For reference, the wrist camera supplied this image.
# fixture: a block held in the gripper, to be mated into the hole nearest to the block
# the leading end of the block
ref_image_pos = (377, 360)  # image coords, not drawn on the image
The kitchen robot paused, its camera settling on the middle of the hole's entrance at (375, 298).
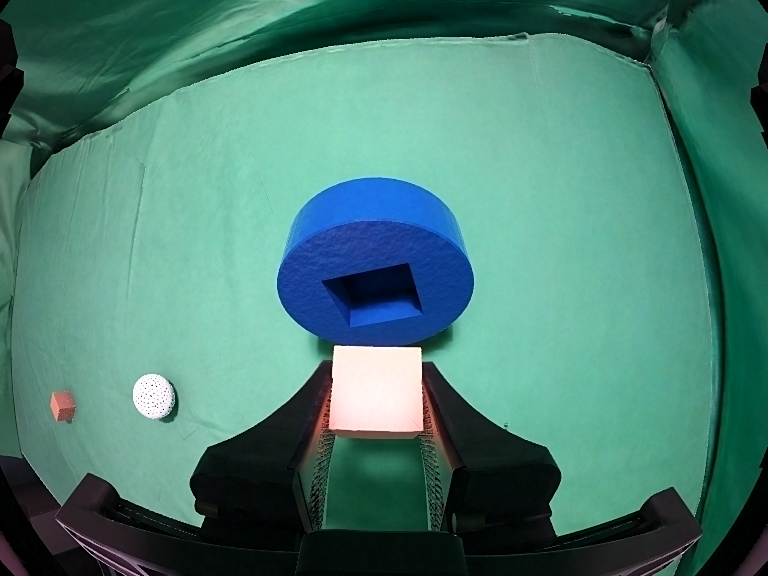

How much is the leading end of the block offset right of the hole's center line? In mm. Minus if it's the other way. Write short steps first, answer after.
Leading end at (377, 360), hole at (375, 298)
Gap along the axis ≈ 28.2 mm
Pushed straight in, it lands at (376, 303)
Its miss has a component of 0.6 px right
Scale that way ≈ 2.28 px/mm
Offset = 0.6 / 2.28 = 0.3 mm
Final answer: +0.3
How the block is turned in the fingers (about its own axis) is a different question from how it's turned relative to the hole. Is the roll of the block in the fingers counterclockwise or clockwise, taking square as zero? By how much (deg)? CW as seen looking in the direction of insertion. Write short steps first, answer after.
Across its leading end, its midline runs from (338, 358) to (416, 360)
Square in the fingers, that would run from (338, 359) to (416, 360)
So it's rolled about 0°
Final answer: 0°
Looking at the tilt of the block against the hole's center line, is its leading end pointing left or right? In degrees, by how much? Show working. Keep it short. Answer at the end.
Leading end at (377, 360)
20 mm back along its center line: (376, 410)
If it were straight, that would be at (378, 408)
The difference has a component of 2.1 px left
At about 2.74 px/mm, that's 2.1 / 2.74 = 0.8 mm
Its rear end leans asin(0.8 / 20) = 2° that way, so its leading end points right
Final answer: right, 2°
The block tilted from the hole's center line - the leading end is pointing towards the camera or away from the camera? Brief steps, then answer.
If it were straight, the block would be seen about 62° from end-on
It's seen about 71° from end-on
Its rear end leans 71 - 62 = 9° away from the camera, so its leading end points towards the camera
Final answer: towards
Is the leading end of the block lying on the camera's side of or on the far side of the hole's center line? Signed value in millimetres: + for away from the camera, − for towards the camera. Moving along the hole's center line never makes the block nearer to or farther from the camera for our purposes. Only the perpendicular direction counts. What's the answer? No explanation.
+3.3
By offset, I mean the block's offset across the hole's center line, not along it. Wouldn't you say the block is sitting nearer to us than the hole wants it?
No
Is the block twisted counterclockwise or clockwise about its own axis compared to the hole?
clockwise
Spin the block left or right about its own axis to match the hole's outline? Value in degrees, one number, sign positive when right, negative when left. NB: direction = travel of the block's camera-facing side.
-16
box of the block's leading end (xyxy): [334, 345, 421, 371]
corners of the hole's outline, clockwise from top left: (321, 280), (408, 262), (423, 314), (349, 327)
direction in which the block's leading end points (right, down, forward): [0.01, -0.85, 0.52]
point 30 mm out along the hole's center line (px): (376, 360)
